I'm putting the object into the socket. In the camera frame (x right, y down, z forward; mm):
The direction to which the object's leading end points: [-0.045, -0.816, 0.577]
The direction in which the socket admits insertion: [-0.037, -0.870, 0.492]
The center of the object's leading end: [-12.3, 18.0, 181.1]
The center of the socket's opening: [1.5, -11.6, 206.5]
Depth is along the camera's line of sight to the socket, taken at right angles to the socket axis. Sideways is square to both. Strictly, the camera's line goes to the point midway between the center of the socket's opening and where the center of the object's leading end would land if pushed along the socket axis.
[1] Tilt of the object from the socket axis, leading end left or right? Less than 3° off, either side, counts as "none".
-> none

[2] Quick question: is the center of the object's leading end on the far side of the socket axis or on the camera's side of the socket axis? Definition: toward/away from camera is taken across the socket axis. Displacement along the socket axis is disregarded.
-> Camera's side

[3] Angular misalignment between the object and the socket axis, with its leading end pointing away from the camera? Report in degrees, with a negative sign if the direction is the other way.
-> 6

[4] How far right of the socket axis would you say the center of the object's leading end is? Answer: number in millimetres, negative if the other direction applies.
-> -15
